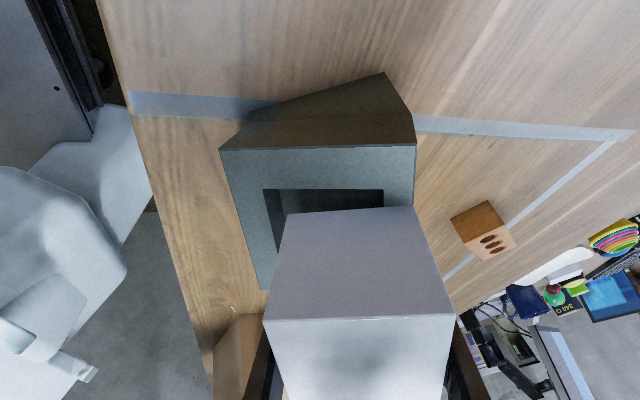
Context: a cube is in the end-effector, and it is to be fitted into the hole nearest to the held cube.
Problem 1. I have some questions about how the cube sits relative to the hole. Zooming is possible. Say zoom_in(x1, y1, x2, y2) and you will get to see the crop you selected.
zoom_in(170, 90, 480, 400)
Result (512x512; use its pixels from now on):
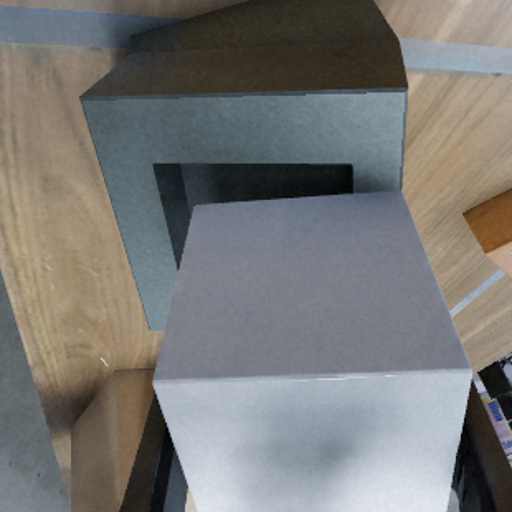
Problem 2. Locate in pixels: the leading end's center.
[302, 274]
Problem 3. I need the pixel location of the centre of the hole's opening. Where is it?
[257, 243]
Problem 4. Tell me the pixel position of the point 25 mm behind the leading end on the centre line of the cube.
[305, 330]
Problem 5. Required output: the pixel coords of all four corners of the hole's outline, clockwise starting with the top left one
[152, 163], [352, 163], [352, 316], [185, 304]
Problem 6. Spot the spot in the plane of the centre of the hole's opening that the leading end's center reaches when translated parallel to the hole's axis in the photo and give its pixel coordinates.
[303, 263]
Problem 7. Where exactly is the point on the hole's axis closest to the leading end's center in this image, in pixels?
[254, 254]
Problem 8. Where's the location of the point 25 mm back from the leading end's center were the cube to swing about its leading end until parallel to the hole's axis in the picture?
[293, 329]
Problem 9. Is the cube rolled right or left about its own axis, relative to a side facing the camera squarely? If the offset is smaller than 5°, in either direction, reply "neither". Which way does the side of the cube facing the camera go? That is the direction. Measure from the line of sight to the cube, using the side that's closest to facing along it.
neither
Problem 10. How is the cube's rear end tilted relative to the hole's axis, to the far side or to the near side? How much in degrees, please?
1° to the near side
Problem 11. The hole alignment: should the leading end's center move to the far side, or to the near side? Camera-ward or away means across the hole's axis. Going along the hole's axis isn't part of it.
Near side
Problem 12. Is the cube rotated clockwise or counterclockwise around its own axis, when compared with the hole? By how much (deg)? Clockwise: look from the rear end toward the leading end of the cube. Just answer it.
1° counterclockwise
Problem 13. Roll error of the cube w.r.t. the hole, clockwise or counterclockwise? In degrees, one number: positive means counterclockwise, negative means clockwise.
+1
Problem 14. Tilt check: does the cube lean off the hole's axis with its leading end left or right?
Left
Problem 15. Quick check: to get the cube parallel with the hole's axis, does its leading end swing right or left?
Right
